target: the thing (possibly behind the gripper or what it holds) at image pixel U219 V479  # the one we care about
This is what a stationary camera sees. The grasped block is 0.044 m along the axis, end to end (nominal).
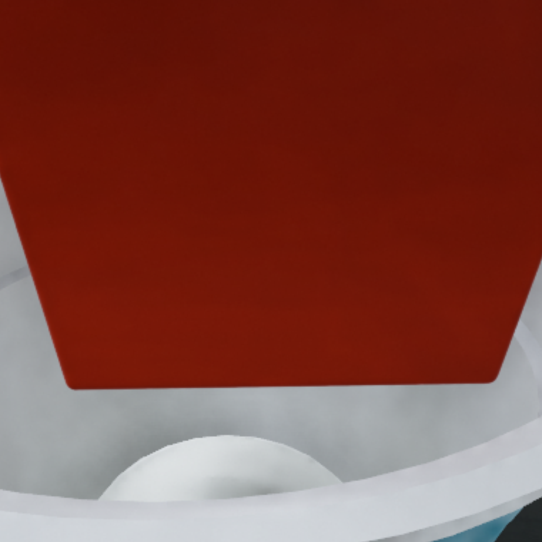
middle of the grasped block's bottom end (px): x=274, y=287
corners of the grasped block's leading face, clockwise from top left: x=128, y=221, x=418, y=213, x=497, y=387, x=66, y=394
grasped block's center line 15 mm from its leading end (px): x=276, y=146
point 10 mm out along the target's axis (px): x=215, y=431
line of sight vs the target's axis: 47°
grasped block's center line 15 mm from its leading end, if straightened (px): x=276, y=145
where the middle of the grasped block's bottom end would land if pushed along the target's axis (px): x=271, y=474
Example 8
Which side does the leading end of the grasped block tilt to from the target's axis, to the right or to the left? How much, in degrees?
0°
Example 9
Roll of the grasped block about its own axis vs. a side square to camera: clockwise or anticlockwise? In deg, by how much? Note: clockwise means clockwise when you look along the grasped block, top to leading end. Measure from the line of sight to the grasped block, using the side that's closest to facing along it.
anticlockwise, 1°
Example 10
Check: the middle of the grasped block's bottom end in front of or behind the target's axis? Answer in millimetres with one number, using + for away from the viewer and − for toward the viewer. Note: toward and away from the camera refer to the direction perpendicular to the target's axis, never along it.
0.8
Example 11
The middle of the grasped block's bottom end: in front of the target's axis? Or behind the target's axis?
behind
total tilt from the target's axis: 1°
